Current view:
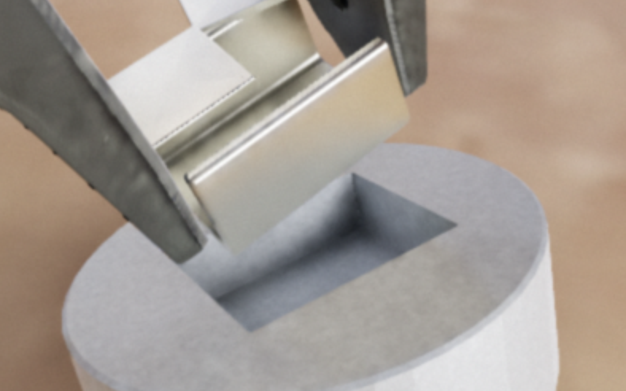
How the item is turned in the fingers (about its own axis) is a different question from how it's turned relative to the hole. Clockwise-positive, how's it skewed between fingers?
-2°
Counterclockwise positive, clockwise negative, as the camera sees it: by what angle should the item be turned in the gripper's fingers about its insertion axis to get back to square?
-2°
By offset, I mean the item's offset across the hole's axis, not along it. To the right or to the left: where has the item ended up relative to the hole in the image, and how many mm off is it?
To the left, 1.2 mm
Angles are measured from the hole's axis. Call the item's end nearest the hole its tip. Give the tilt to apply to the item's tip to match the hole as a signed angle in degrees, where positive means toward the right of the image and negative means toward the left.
-10°
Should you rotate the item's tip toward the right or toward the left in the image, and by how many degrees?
Toward the left, 10°
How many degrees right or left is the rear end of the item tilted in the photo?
10° left.
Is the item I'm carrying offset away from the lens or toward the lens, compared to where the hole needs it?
It's offset toward the lens.
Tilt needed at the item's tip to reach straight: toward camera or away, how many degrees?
Toward, 21°
